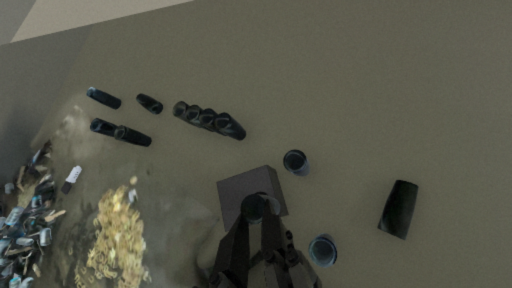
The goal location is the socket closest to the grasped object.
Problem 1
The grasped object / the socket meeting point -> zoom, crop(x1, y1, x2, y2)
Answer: crop(210, 160, 310, 260)
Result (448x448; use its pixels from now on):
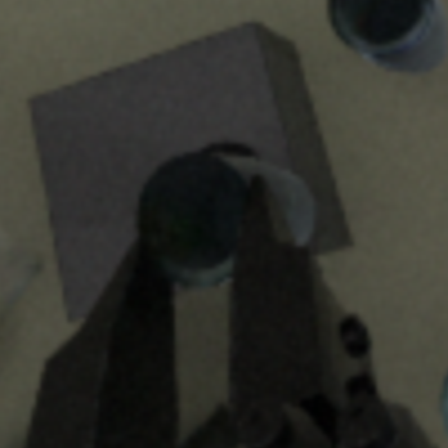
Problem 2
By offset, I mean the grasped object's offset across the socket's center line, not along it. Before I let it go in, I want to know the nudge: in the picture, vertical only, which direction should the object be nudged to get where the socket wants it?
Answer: Up
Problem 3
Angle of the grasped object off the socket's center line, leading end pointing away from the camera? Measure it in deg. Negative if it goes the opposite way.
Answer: 0
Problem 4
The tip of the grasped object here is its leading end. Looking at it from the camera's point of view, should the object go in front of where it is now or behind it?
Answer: behind
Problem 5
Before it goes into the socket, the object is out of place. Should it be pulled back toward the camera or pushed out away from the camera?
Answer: Pushed out
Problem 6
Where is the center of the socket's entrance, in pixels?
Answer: (226, 194)
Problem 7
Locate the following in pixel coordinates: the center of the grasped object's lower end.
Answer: (276, 211)
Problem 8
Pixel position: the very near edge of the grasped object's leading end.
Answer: (316, 211)
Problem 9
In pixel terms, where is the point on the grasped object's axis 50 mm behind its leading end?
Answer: (199, 218)
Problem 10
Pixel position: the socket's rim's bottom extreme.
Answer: (226, 248)
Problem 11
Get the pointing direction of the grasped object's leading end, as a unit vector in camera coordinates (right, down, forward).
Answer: [0.35, 0.25, 0.90]
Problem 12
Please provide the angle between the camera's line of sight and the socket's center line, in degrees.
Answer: 20°
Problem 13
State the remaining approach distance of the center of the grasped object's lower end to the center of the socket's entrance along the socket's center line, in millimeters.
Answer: Unclear from this far: probably 0 to 5 mm. A closer look would settle it.
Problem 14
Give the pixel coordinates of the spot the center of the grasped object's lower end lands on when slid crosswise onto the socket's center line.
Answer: (223, 194)
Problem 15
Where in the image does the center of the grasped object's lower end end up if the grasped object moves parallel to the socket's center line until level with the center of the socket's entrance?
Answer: (279, 211)
